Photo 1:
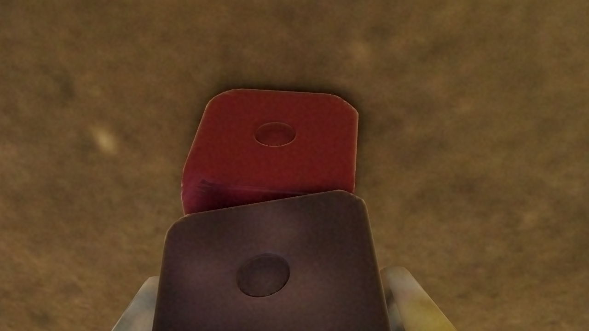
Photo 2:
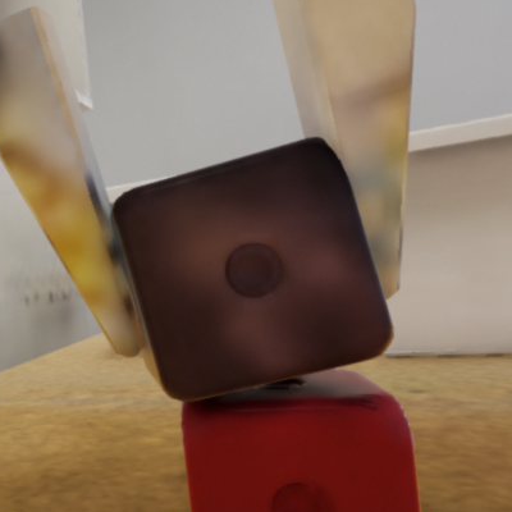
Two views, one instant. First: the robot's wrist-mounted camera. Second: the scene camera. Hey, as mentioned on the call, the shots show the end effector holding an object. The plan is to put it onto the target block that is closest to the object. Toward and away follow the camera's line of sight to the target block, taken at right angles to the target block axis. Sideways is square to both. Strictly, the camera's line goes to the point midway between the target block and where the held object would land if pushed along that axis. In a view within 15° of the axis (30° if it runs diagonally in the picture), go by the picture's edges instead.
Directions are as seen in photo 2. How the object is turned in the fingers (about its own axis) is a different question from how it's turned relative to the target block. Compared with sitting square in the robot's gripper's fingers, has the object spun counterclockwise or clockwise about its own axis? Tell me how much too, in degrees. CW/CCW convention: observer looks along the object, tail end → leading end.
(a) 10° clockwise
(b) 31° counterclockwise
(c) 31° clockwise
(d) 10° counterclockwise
d

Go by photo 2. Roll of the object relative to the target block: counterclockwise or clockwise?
Counterclockwise

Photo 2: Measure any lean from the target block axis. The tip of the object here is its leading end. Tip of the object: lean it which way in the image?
Left

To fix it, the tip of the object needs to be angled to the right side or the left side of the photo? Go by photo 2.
It needs to be angled to the left side.

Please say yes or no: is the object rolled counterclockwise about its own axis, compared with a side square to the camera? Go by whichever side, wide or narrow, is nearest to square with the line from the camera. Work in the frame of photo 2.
Yes
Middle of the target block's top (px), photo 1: (265, 248)
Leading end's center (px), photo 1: (279, 260)
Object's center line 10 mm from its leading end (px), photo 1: (281, 302)
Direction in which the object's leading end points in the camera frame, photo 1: [-0.05, -0.65, 0.76]
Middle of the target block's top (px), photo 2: (275, 383)
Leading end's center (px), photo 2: (255, 368)
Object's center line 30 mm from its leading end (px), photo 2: (209, 209)
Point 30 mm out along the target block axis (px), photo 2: (258, 217)
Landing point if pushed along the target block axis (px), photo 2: (256, 384)
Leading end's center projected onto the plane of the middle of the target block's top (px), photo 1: (281, 248)

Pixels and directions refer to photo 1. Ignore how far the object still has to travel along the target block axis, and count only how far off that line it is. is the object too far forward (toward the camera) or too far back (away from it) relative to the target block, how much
too far forward, 0.7 mm

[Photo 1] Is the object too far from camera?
No

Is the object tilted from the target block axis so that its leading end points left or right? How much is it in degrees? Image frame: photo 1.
Left, 9°
